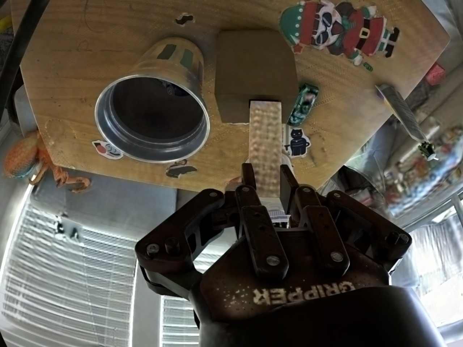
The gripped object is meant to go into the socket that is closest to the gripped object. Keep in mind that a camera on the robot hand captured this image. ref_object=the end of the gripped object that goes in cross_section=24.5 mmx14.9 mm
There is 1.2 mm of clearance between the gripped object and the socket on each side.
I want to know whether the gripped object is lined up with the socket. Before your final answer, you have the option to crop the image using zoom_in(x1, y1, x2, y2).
zoom_in(180, 70, 350, 240)
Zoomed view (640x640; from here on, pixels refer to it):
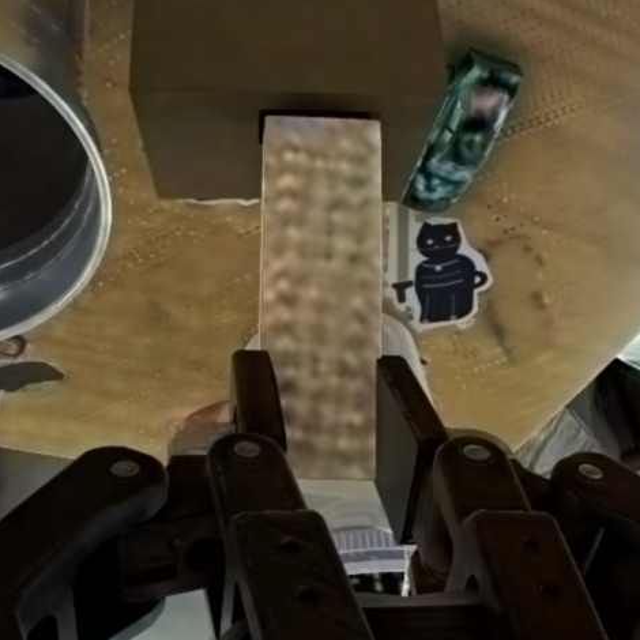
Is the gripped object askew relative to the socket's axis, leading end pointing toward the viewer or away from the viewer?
toward
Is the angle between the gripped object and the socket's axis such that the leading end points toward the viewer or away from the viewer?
toward
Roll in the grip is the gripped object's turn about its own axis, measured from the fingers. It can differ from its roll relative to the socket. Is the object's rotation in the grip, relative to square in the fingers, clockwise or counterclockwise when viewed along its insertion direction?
Counterclockwise
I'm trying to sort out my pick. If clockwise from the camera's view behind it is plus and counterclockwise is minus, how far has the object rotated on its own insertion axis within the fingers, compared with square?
-5°
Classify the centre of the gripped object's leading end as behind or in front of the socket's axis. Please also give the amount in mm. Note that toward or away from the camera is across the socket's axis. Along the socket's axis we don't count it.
6.6 mm in front
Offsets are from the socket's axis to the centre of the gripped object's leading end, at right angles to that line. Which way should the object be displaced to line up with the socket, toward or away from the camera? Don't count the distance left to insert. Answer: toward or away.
away
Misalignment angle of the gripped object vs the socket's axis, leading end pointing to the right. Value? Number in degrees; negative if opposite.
2
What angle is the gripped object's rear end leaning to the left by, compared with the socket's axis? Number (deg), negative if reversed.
2
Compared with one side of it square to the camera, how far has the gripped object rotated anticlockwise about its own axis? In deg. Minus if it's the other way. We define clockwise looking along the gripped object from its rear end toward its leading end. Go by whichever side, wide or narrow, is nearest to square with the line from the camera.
-5
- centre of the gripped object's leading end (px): (319, 128)
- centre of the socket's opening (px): (317, 128)
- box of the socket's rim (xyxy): [258, 109, 381, 146]
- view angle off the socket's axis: 63°
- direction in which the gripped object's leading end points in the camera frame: [0.03, -1.00, 0.05]
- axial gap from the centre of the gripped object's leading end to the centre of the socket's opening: 3.5 mm
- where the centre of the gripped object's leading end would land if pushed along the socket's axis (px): (319, 114)
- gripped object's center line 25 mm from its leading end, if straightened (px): (323, 235)
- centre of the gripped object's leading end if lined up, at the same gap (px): (318, 142)
